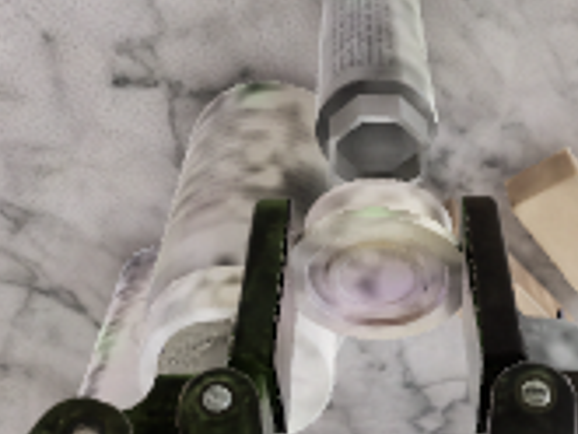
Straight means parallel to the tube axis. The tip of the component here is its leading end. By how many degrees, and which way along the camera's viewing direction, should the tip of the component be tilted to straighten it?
8.6° away from the camera
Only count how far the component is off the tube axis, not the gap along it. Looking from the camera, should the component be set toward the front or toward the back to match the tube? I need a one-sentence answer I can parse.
It should be set toward the back.
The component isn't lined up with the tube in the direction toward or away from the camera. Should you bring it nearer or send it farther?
Farther
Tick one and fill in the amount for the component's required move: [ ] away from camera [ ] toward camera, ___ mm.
Away from camera, 1.6 mm
